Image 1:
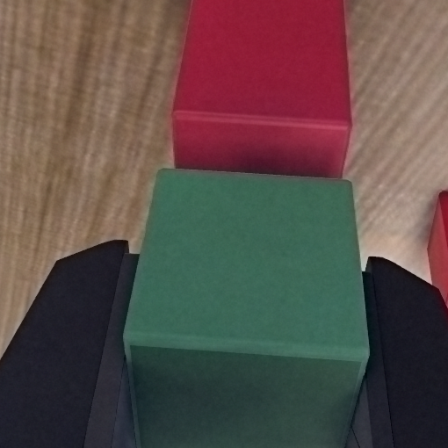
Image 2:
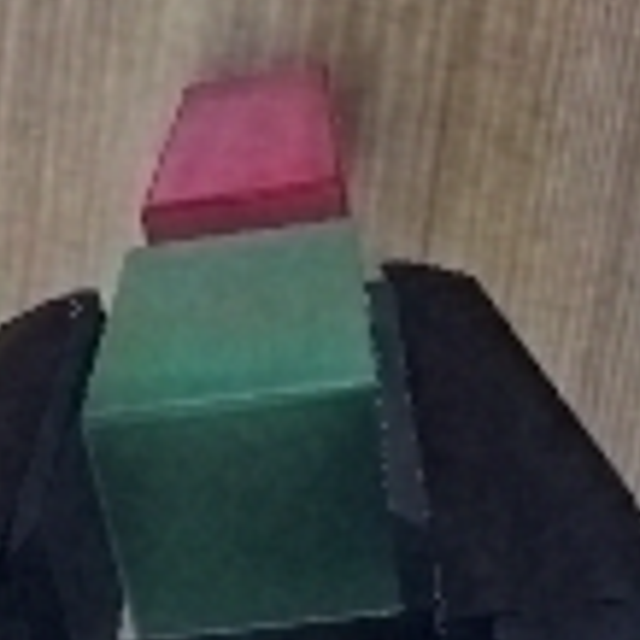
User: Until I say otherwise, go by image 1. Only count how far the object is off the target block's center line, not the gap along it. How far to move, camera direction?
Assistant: 1 mm toward the camera.

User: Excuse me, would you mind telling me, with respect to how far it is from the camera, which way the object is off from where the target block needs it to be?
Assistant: Too far from the camera

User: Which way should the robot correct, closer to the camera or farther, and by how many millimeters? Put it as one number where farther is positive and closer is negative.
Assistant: -1 mm

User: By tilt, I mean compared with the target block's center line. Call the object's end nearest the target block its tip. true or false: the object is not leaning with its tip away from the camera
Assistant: false

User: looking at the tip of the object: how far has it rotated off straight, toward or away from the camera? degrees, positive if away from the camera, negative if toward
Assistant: +6°

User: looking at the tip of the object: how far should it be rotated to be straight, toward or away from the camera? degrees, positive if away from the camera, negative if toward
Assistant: -6°
